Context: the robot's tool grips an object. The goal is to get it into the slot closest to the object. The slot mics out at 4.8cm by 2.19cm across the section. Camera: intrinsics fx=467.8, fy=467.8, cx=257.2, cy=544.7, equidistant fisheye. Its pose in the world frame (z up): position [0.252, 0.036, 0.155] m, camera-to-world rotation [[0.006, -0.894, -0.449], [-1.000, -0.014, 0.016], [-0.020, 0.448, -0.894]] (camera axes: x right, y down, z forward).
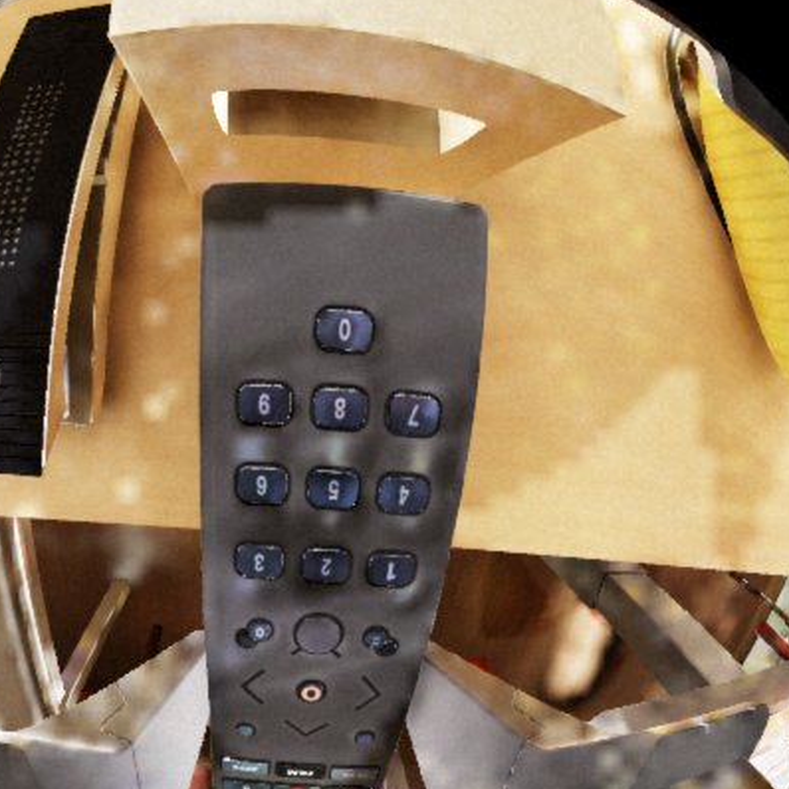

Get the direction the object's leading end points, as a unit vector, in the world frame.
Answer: [1.00, -0.02, -0.02]
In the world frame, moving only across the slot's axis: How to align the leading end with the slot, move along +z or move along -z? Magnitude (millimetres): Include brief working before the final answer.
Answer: Move right ≈ 0.3 mm, along [0.00, -0.99, 0.16]
Move to the far side ≈ 9.2 mm, along [0.00, -0.16, -0.99]
z: 0.3 × 0.16 + 9.2 × -0.99 = -9.1 mm
So: 9.1 mm -z
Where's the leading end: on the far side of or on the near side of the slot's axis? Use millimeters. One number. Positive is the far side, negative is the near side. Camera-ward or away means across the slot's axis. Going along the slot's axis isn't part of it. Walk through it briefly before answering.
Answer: Leading end at (345, 198), slot at (346, 119)
Gap along the axis ≈ 20.1 mm
Pushed straight in, it lands at (344, 98)
Its miss has a component of 20.5 px to the near side
Scale that way ≈ 2.22 px/mm
Offset = 20.5 / 2.22 = 9.2 mm
So: -9.2
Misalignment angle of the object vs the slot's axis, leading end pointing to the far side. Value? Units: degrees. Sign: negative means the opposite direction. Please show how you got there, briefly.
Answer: Leading end at (345, 198)
50 mm back along its center line: (330, 481)
If it were straight, that would be at (335, 479)
The difference has a component of 2.4 px to the near side
At about 1.75 px/mm, that's 2.4 / 1.75 = 1.4 mm
Its back end leans asin(1.4 / 50) = 2° that way, so its leading end points to the far side
So: +2
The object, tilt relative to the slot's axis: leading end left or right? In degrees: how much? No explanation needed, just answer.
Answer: 1° right
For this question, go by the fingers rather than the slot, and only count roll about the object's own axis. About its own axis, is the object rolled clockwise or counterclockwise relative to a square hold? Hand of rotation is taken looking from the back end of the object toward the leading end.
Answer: counterclockwise
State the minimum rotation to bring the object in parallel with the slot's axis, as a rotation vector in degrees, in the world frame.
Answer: [0, -1, 1]
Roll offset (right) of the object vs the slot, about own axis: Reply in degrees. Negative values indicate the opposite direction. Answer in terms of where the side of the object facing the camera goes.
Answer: -6
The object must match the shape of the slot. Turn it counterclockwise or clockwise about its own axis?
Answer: clockwise
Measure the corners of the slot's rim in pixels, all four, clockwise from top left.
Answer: (210, 90), (489, 122), (445, 155), (219, 135)
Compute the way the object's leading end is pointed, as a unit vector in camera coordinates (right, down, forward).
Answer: [0.03, -0.90, -0.43]
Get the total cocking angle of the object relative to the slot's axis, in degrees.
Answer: 2
